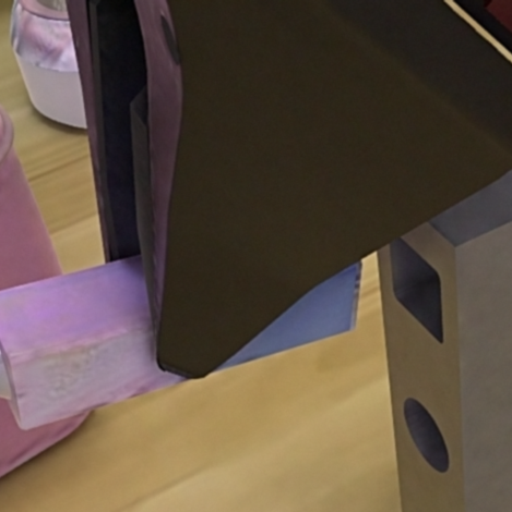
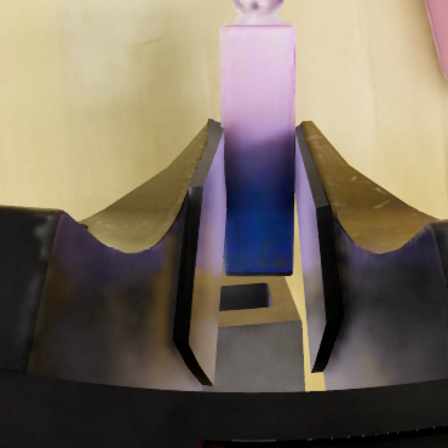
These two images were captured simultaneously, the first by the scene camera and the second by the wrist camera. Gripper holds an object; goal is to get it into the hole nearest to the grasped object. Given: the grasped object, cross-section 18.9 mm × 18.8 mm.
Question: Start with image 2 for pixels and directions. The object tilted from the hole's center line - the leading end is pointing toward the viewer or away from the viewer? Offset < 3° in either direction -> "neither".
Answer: Away
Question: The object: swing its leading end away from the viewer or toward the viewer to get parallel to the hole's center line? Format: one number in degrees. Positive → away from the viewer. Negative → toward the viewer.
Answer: -8
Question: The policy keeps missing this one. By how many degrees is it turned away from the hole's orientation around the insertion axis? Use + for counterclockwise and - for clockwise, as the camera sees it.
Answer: -5°
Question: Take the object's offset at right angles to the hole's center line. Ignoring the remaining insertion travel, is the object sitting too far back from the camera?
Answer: No.
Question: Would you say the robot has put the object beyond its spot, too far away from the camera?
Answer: No
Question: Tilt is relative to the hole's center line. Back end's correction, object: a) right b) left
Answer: b
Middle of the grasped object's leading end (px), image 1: [338, 268]
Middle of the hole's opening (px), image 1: [415, 286]
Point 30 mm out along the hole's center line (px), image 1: [288, 345]
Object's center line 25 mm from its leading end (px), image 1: [223, 301]
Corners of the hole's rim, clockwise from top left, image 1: [387, 224], [440, 274], [443, 346], [393, 296]
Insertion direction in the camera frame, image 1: [0.85, -0.42, 0.32]
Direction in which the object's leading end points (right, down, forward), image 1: [0.87, -0.30, 0.39]
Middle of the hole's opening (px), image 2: [238, 296]
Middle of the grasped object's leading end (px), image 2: [258, 261]
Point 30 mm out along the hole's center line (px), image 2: [232, 204]
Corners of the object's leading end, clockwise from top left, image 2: [228, 247], [289, 247], [293, 276], [224, 277]
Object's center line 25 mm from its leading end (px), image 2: [258, 181]
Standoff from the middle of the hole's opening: 14.0 mm
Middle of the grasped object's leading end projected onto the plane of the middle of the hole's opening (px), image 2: [261, 304]
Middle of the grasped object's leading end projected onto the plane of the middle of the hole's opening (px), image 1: [397, 242]
